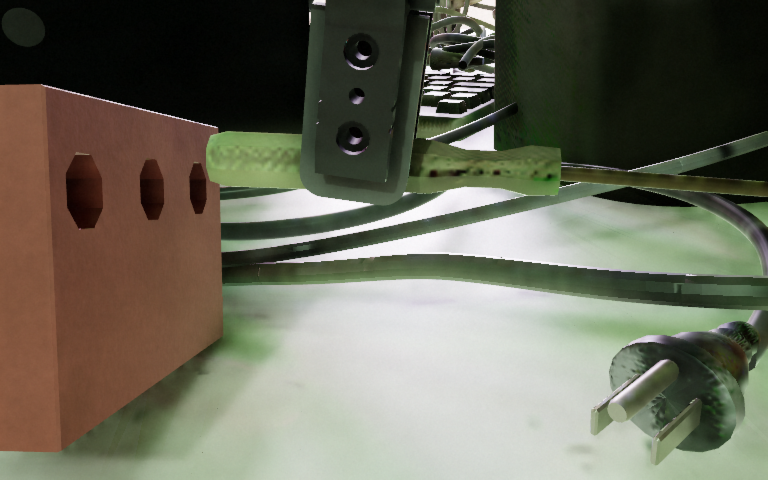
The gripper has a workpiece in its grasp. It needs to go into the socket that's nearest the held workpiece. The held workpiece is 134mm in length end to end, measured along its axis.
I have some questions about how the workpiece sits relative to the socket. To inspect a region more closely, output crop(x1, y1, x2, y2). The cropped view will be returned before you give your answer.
crop(140, 70, 350, 280)
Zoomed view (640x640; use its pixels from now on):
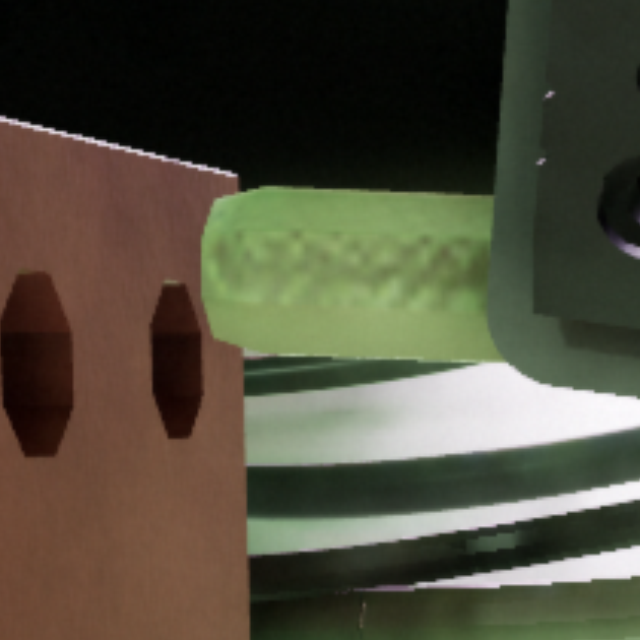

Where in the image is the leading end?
(223, 270)

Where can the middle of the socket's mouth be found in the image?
(38, 363)

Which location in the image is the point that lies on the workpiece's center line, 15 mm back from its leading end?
(423, 277)

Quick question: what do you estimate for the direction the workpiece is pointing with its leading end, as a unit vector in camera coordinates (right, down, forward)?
[-1.00, -0.04, 0.09]

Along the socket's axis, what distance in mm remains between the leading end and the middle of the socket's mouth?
11 mm

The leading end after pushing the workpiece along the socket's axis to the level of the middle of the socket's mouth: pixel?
(76, 272)

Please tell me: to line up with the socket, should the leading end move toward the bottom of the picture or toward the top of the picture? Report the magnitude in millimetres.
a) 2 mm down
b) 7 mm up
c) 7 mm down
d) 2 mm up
c

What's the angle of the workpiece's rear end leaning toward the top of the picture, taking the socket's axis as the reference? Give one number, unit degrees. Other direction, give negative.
-2

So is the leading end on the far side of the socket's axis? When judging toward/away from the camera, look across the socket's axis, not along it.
yes

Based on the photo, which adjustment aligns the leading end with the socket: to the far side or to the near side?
near side
